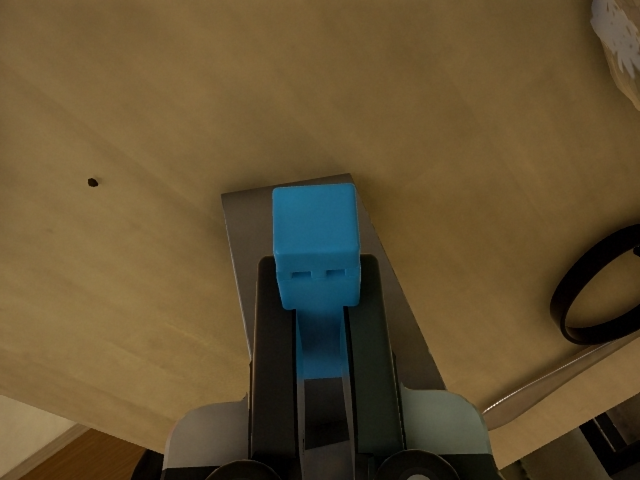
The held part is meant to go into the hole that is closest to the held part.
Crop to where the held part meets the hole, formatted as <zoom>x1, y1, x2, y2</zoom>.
<zoom>170, 100, 550, 480</zoom>
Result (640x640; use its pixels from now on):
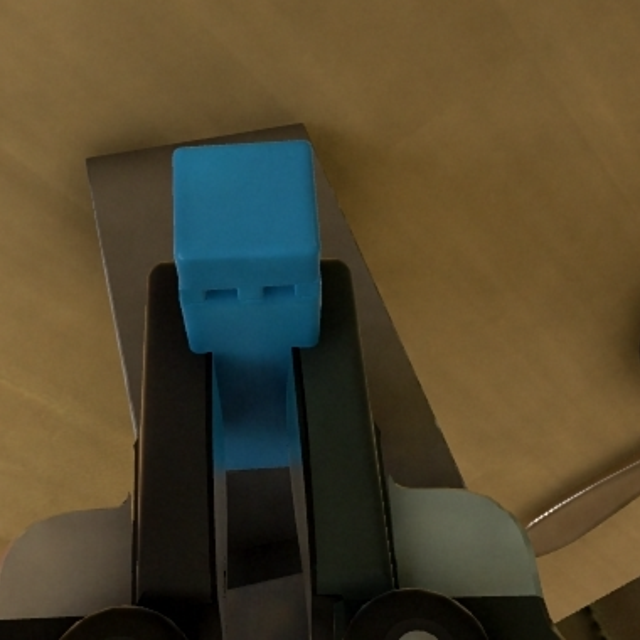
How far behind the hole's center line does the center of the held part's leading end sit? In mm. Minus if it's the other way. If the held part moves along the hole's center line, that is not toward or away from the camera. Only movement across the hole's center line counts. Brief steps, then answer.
Leading end at [261, 428], hole at [266, 521]
Gap along the axis ≈ 3.3 mm
Pushed straight in, it lands at [261, 443]
Its miss has a component of 77.5 px away from the viewer
Scale that way ≈ 6.53 px/mm
Offset = 77.5 / 6.53 = 11.9 mm
Answer: 11.9
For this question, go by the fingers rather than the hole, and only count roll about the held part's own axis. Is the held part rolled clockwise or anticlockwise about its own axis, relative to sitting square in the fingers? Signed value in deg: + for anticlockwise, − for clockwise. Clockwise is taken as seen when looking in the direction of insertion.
1
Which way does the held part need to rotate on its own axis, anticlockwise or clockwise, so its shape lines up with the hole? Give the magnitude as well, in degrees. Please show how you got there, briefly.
Across its leading end, its midline runs from [214, 431] to [308, 426]
Matched to the hole, that would run from [215, 440] to [307, 417]
So it's rolled about 10° clockwise
Answer: anticlockwise, 10°
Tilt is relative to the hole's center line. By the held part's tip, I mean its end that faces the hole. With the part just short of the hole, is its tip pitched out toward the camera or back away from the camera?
Back away from the camera
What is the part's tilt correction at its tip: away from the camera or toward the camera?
The tip needs 19° toward the camera.
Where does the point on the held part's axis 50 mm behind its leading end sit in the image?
[251, 259]
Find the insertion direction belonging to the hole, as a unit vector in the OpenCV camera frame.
[0.03, 0.73, 0.68]
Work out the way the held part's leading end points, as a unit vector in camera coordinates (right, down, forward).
[0.02, 0.47, 0.88]
